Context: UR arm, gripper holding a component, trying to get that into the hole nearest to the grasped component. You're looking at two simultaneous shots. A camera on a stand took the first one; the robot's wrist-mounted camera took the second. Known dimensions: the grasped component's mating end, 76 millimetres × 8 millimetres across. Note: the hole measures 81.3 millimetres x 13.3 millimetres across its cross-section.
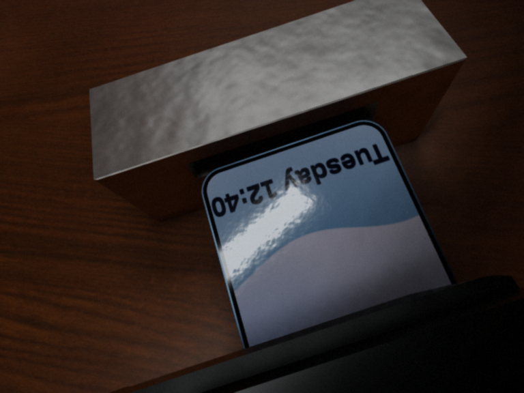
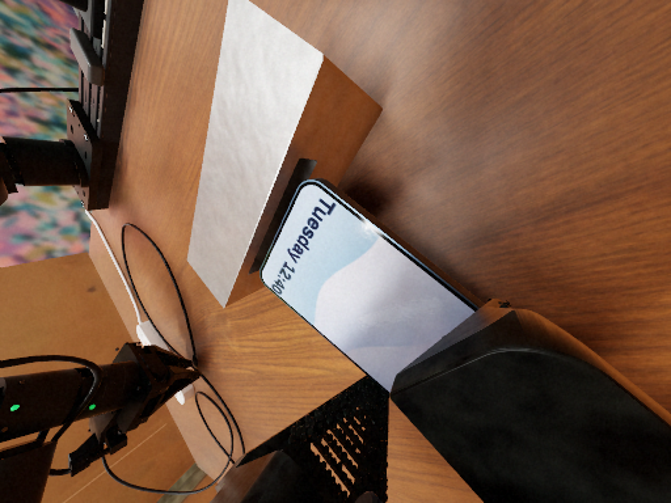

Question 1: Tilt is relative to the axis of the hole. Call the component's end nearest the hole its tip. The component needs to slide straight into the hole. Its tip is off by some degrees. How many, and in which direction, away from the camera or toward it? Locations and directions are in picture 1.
9 degrees, toward the camera.

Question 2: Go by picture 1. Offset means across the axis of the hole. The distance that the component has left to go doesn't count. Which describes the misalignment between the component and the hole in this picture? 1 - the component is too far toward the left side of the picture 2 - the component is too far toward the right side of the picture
2

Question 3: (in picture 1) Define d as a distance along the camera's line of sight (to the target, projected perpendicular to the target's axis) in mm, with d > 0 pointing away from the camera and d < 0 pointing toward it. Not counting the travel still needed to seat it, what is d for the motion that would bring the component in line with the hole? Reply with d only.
2

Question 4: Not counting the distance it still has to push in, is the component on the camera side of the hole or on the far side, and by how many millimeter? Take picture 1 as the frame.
On the camera side, 2 mm.
